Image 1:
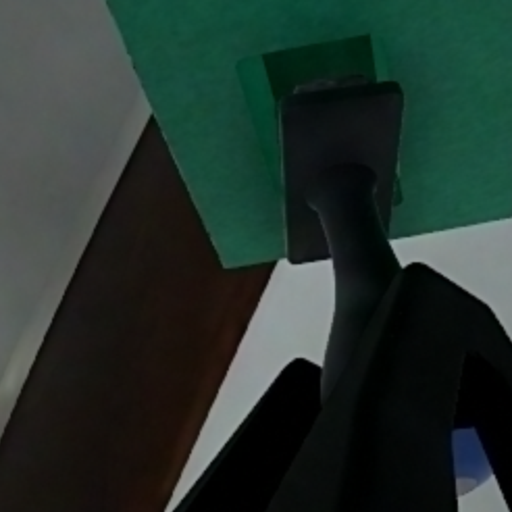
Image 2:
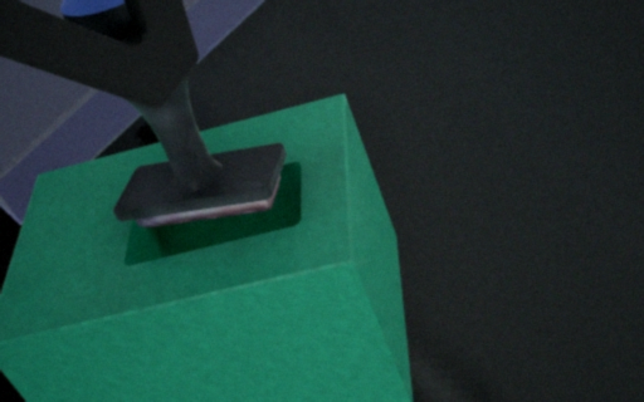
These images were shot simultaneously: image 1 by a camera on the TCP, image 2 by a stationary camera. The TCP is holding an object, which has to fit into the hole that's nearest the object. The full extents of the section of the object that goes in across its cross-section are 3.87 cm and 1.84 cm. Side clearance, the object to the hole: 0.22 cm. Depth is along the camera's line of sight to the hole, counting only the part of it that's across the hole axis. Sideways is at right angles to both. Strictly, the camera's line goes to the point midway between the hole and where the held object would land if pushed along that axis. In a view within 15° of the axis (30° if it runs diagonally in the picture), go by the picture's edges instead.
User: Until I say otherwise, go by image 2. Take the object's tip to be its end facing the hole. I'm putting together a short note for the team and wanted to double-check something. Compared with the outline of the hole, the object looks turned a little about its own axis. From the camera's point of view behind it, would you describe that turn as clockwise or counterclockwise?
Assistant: Clockwise

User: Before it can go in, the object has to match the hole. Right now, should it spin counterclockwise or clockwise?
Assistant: counterclockwise

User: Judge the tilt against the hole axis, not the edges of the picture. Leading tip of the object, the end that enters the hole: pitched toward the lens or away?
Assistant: Toward the lens

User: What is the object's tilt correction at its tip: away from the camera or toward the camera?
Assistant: The tip needs 6° away from the camera.

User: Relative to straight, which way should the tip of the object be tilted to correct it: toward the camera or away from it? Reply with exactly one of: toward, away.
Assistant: away

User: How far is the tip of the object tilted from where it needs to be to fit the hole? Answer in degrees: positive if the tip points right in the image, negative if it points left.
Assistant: -2°

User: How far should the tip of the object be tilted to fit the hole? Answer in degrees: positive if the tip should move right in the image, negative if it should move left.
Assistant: +2°

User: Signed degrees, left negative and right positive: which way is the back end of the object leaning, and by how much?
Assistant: +2°
